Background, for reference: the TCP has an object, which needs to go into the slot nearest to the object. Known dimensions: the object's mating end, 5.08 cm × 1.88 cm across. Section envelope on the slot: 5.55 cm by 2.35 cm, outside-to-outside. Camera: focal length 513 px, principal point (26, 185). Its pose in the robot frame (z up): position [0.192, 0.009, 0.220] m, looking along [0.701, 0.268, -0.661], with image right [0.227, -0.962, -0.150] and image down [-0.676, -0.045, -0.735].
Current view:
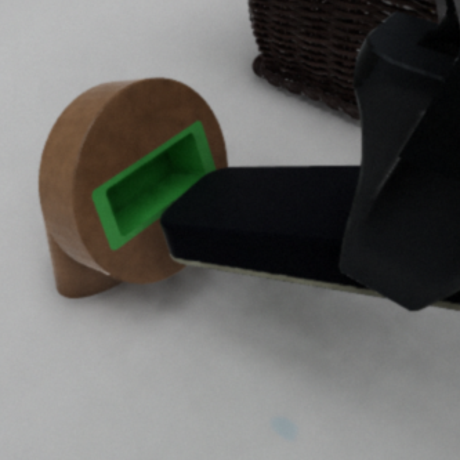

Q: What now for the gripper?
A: Tilt the object's tail end 6° toward the bottom of the picture and 6° toward the viewer, pivoting on its leading end. Shift the object 10.0 mm toward the top of the picture and 9.2 mm toward the viewer. Then slide it straight in.
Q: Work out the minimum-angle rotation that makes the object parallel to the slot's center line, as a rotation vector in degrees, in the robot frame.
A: [-2, -4, -8]
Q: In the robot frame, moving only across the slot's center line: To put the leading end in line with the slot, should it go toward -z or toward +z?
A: +z
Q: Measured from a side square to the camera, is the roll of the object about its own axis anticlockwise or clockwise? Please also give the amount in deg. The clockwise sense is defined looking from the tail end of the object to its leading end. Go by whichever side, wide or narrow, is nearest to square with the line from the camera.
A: Anticlockwise, 33°
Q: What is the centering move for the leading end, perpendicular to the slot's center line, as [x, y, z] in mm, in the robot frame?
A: [2.7, 5.0, 12.3]
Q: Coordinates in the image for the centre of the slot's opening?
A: (158, 183)
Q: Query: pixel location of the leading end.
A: (187, 211)
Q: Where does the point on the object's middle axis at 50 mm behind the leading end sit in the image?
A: (306, 220)
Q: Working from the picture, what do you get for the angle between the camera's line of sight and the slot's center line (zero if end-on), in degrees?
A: 45°
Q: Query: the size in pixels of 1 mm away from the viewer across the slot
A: 1.7
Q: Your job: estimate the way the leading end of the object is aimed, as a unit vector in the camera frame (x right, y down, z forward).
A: [-0.60, -0.02, 0.80]
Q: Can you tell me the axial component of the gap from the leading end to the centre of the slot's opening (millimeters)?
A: 10.7 mm
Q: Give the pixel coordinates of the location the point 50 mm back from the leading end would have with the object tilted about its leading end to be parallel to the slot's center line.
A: (296, 234)
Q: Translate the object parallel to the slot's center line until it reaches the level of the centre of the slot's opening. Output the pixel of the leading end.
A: (169, 207)
